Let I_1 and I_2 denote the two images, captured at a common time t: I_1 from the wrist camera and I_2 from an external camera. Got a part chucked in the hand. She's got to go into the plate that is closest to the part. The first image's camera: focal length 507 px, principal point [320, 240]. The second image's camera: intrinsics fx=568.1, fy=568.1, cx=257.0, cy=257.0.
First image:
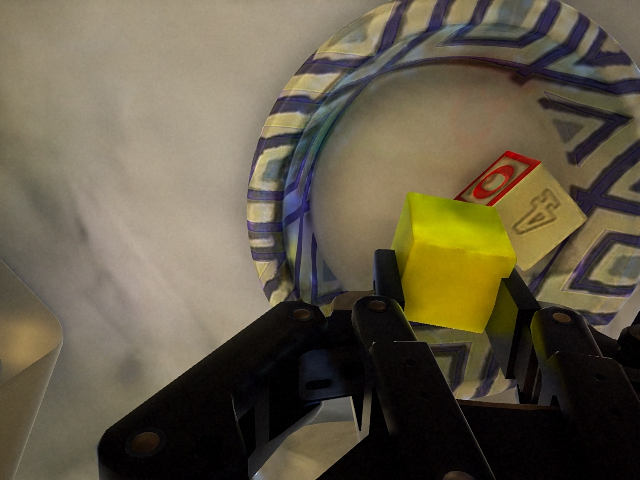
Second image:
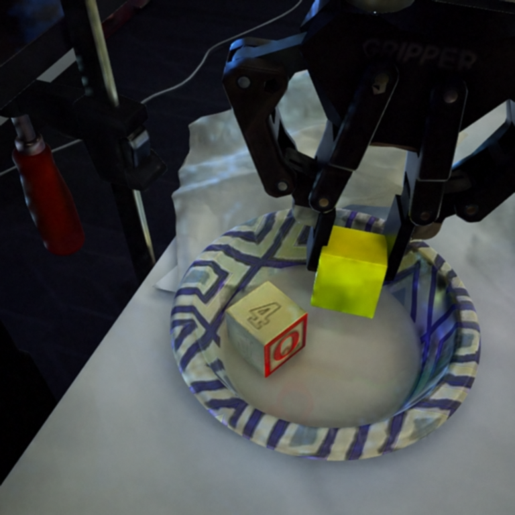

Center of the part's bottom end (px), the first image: [438, 235]
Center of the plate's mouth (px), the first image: [462, 221]
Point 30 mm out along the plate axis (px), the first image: [494, 249]
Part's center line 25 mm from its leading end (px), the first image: [448, 281]
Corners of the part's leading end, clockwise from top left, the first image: [407, 190], [496, 206], [467, 276], [386, 262]
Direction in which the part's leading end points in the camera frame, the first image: [0.08, -0.55, 0.83]
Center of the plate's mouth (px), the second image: [322, 307]
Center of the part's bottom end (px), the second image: [343, 295]
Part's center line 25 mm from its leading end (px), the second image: [353, 251]
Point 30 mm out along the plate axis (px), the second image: [326, 267]
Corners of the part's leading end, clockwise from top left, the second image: [316, 273], [373, 285], [372, 319], [309, 306]
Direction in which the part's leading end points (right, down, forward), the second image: [-0.12, 0.85, 0.52]
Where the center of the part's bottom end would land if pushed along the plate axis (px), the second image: [342, 302]
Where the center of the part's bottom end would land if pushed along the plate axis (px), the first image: [434, 230]

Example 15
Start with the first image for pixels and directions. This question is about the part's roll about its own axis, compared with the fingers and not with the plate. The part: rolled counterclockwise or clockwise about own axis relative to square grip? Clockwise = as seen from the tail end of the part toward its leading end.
Clockwise

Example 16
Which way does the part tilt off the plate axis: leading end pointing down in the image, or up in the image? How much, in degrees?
Up, 16°

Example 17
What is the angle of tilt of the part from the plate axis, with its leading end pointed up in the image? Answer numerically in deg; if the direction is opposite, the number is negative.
16

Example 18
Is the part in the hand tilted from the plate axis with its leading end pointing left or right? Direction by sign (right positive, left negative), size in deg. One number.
7

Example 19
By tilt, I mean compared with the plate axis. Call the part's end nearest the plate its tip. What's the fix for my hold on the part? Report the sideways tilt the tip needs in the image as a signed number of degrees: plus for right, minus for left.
-7°

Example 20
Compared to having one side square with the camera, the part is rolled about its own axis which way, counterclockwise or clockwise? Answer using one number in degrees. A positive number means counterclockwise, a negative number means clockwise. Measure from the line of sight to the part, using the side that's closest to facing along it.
-26

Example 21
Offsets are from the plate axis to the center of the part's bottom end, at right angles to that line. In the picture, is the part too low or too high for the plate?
It's too low in the picture.

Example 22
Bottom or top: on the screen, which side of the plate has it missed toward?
bottom

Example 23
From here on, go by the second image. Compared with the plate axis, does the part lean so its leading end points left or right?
Left

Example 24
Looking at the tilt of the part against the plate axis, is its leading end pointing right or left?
Left
